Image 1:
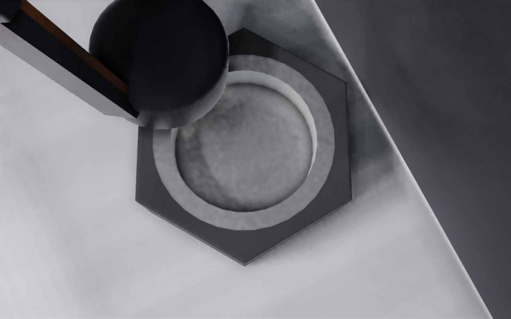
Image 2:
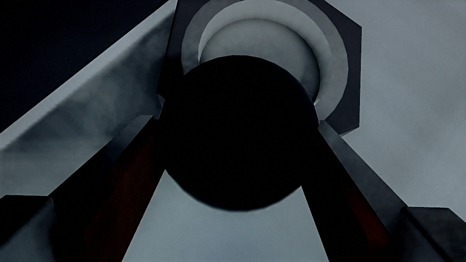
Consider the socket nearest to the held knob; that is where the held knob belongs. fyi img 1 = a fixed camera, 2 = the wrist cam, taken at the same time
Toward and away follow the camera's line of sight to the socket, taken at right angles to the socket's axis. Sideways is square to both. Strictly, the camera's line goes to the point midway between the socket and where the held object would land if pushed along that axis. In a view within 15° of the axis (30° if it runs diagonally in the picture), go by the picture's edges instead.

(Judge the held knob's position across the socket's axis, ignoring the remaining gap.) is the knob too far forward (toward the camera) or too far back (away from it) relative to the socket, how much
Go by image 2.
too far forward, 35.7 mm
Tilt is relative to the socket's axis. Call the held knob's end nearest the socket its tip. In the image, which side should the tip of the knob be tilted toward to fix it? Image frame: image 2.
Left
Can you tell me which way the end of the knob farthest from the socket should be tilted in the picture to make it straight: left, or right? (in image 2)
Right
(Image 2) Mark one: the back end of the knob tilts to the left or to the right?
left
